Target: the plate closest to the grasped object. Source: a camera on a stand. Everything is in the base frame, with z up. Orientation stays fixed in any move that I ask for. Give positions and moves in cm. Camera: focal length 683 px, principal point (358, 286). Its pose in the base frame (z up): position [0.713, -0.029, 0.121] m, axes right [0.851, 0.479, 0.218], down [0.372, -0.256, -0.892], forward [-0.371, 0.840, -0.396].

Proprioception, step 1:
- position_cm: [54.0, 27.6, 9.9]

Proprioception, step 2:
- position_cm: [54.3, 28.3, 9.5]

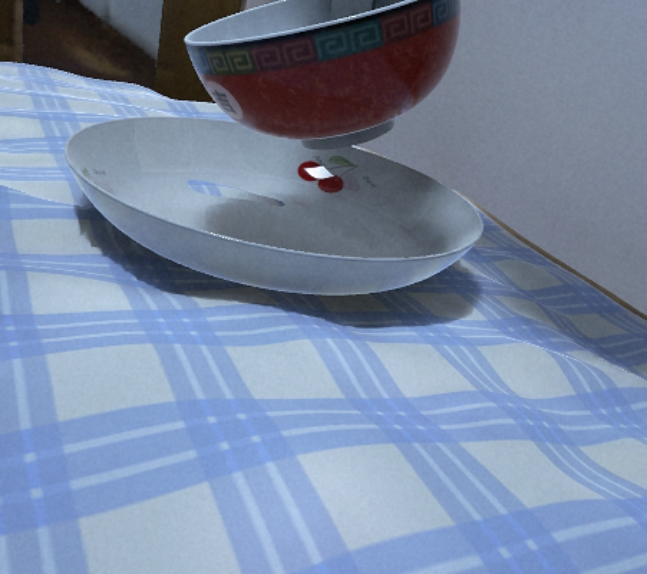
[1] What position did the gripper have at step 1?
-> [54.0, 27.6, 9.9]
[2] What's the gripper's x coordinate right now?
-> 54.3 cm
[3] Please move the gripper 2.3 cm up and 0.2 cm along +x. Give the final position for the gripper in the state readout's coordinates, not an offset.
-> [54.5, 28.3, 11.8]
